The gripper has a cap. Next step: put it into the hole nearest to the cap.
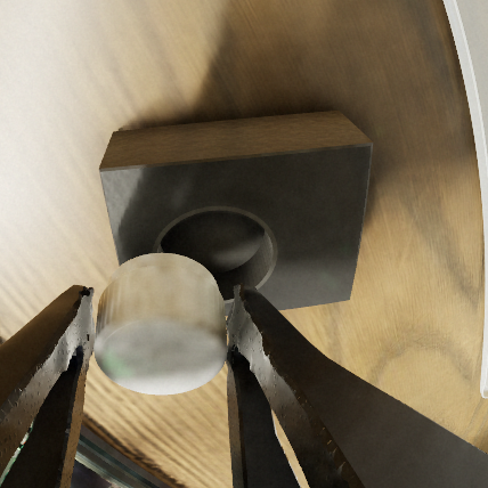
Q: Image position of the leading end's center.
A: (161, 297)

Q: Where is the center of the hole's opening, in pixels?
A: (215, 260)

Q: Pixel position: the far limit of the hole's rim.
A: (214, 302)

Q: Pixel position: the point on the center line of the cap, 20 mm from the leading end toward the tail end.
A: (160, 357)

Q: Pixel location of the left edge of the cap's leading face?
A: (105, 298)

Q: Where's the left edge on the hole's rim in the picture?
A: (156, 262)

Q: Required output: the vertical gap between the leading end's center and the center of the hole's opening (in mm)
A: 10.1 mm

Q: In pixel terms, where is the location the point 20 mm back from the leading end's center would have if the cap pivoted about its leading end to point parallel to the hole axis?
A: (158, 357)

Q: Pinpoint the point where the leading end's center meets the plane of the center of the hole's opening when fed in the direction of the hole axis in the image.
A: (163, 272)

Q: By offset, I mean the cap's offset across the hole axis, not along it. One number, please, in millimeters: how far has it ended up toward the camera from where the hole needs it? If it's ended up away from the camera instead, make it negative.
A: -3.6 mm

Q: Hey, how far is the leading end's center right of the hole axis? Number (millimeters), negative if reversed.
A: -14.1

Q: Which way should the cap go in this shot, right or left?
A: It should go right.

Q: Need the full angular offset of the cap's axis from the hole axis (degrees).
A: 2 deg
